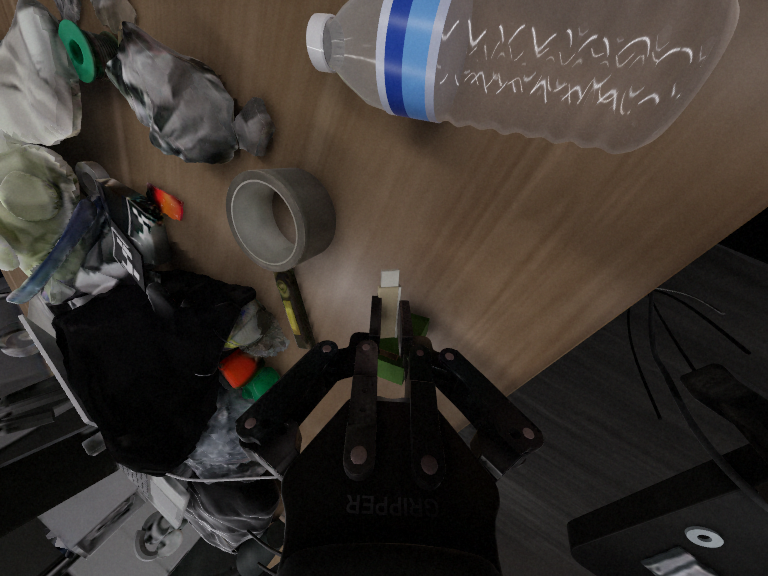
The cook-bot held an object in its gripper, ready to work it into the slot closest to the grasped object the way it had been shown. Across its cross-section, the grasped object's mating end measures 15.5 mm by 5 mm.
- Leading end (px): (386, 336)
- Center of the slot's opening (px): (387, 354)
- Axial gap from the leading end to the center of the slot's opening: 21 mm
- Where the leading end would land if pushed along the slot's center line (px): (384, 357)
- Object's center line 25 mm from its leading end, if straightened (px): (388, 308)
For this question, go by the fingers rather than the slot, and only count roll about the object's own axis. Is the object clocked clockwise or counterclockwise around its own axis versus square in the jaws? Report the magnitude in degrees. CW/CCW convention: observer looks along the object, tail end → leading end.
12 degrees counterclockwise
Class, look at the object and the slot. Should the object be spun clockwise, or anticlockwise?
clockwise
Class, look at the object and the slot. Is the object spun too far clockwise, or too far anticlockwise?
anticlockwise
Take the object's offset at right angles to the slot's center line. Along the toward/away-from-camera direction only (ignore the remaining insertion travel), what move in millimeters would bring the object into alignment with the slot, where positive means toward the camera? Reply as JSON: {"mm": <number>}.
{"mm": -4}
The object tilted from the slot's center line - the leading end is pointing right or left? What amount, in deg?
1 degree right
